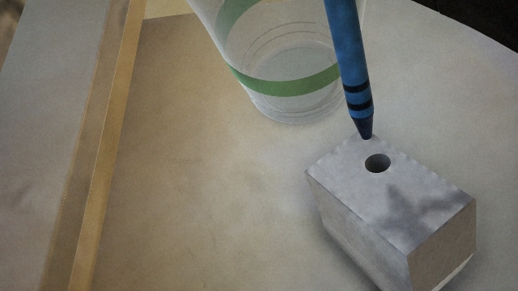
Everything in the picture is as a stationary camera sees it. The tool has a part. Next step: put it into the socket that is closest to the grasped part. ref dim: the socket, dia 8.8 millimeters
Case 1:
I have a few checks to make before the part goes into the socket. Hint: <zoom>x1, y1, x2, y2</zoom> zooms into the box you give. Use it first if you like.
<zoom>330, 30, 480, 180</zoom>
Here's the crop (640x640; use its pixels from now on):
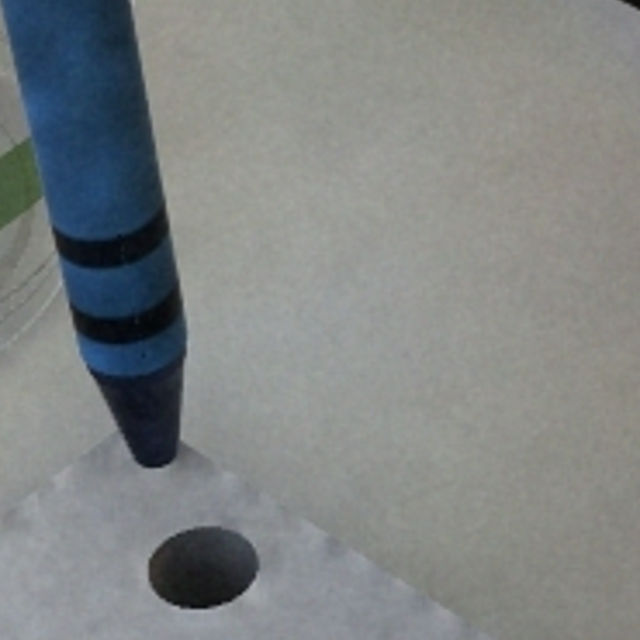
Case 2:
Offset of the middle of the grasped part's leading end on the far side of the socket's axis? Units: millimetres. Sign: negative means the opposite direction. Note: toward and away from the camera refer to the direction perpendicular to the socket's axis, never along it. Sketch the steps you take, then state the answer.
Leading end at x=156, y=455, socket at x=202, y=567
Gap along the axis ≈ 11.6 mm
Pushed straight in, it lands at x=178, y=553
Its miss has a component of 18.4 px away from the camera
Scale that way ≈ 9.18 px/mm
Offset = 18.4 / 9.18 = 2.0 mm
Answer: 2.0
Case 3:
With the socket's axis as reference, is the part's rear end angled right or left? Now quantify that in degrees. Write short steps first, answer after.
Leading end at x=156, y=455
30 mm back along its center line: x=95, y=151
If it were straight, that would be at x=87, y=149
The difference has a component of 7.6 px right
At about 15.27 px/mm, that's 7.6 / 15.27 = 0.5 mm
Its rear end leans asin(0.5 / 30) = 1° that way, so its leading end points left
Answer: 1° right
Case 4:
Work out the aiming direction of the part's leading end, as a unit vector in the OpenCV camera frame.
[0.30, 0.67, 0.68]
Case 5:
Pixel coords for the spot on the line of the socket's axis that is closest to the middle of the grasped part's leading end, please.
x=181, y=468
